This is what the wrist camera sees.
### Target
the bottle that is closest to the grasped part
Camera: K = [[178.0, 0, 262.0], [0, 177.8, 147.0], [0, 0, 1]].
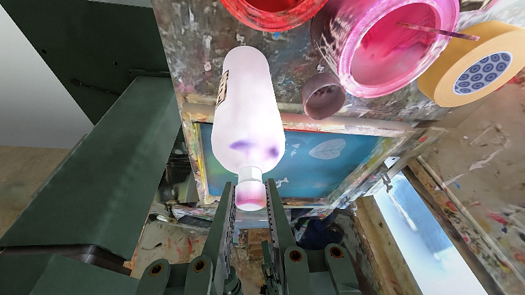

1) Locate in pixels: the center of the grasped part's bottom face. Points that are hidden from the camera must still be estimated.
(250, 188)
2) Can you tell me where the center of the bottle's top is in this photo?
(250, 184)
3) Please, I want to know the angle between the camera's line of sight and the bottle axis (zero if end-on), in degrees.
60 deg
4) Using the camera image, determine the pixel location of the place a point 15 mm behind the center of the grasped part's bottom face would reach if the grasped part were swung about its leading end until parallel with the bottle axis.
(251, 204)
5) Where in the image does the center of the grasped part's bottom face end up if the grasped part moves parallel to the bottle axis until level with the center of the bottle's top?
(250, 183)
